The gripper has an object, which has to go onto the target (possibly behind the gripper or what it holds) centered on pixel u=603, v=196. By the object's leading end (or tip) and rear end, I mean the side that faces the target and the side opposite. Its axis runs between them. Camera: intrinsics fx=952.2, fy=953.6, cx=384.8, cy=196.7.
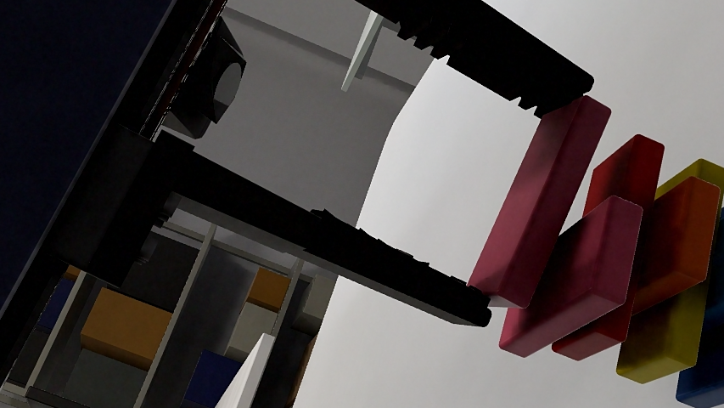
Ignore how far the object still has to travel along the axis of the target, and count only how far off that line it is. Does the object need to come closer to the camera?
No.

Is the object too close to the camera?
Yes.

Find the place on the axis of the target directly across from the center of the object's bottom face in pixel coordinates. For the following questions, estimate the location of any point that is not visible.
[560, 178]

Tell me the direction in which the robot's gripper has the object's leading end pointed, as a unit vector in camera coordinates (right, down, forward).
[0.87, 0.46, 0.19]

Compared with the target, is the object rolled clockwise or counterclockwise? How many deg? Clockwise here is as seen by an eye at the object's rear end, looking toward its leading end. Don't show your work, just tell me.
14° clockwise

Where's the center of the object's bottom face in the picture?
[550, 211]

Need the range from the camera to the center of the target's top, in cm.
19.9 cm

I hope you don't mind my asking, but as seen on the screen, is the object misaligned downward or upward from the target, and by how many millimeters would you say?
Downward, 6.7 mm

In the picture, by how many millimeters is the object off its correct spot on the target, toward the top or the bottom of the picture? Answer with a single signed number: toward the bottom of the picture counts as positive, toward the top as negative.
+6.7 mm

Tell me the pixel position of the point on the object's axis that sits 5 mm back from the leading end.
[529, 199]

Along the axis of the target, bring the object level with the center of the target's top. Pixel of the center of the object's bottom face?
[594, 229]

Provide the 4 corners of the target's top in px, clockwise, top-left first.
[592, 167], [638, 129], [615, 231], [569, 261]

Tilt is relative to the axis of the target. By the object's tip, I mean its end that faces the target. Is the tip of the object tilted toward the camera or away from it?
away

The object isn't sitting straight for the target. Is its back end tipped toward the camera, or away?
Toward

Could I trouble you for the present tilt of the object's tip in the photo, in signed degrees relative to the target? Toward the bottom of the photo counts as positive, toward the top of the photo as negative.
+6°

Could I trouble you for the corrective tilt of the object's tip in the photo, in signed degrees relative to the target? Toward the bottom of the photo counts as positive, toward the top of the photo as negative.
-6°

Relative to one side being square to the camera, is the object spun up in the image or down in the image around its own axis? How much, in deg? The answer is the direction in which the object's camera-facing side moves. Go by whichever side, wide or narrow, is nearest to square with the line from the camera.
16° up

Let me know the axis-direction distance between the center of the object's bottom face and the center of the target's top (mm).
9.7
